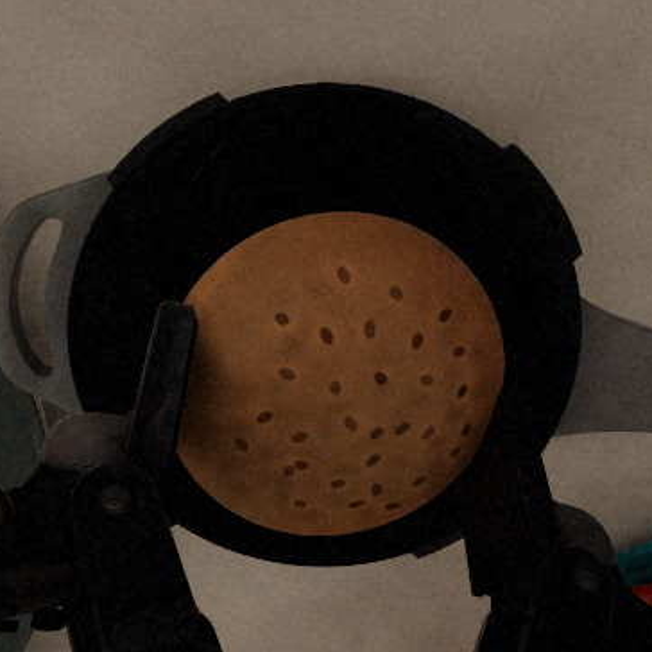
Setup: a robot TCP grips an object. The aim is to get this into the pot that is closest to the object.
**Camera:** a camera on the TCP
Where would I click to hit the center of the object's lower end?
[332, 372]
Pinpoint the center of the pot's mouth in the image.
[327, 351]
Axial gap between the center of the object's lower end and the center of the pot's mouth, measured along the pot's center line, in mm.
15.1 mm
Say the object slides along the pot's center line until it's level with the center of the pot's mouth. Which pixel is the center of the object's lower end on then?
[330, 347]
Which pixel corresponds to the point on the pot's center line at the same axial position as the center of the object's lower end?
[329, 377]
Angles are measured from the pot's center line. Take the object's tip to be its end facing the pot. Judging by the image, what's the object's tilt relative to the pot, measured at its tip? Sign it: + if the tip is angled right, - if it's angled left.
-3.8°
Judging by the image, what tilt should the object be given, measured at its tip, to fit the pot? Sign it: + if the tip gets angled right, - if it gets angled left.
3.8°
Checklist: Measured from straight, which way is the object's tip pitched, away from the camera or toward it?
The tip is pitched 3.4° toward the camera.
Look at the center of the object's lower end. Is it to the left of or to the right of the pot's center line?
Right
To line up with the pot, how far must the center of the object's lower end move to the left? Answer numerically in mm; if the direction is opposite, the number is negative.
0.8
